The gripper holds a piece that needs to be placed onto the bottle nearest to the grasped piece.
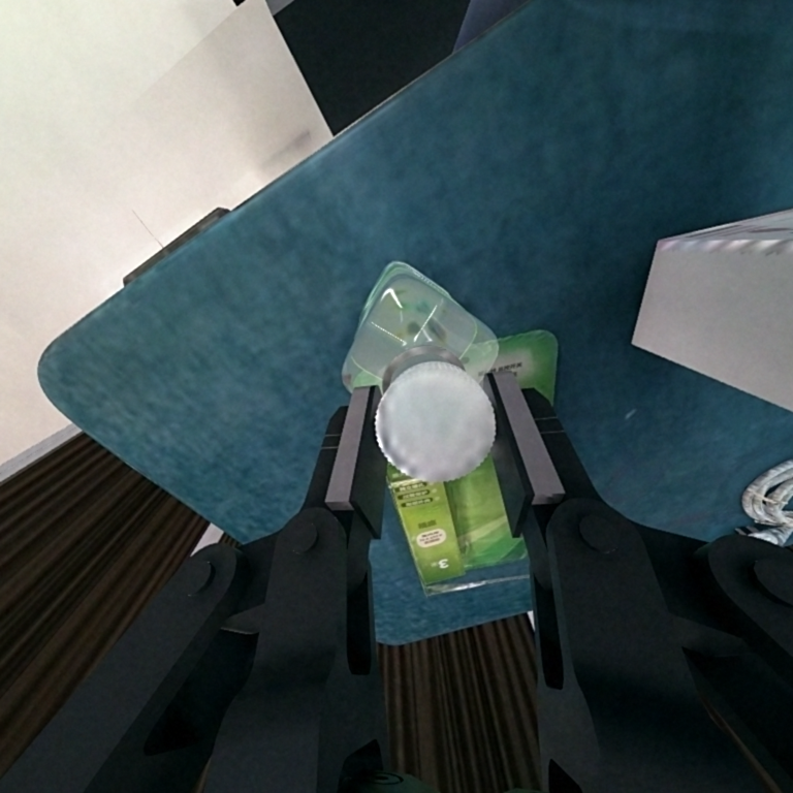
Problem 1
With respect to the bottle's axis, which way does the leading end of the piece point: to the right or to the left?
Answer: Right
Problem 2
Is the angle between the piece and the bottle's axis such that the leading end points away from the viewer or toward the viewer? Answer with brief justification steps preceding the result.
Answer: Leading end at (433, 410)
10 mm back along its center line: (433, 420)
If it were straight, that would be at (438, 429)
The difference has a component of 8.8 px toward the viewer
At about 2.77 px/mm, that's 8.8 / 2.77 = 3.2 mm
Its rear end leans asin(3.2 / 10) = 19° that way, so its leading end points away from the viewer
=> Away
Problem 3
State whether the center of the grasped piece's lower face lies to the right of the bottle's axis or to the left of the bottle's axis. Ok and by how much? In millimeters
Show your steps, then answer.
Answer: Leading end at (433, 410), bottle at (424, 386)
Gap along the axis ≈ 16.3 mm
Pushed straight on, it lands at (427, 387)
Its miss has a component of 2.2 px to the right
Scale that way ≈ 2.68 px/mm
Offset = 2.2 / 2.68 = 0.8 mm
=> Right, 0.8 mm
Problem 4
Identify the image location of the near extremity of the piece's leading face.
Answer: (422, 362)
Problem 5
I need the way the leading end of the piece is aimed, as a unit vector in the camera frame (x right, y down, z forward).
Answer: [0.13, -0.23, 0.96]
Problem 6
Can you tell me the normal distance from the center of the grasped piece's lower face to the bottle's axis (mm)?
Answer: 0.9 mm
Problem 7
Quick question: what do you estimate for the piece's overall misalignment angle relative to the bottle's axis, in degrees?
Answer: 19°
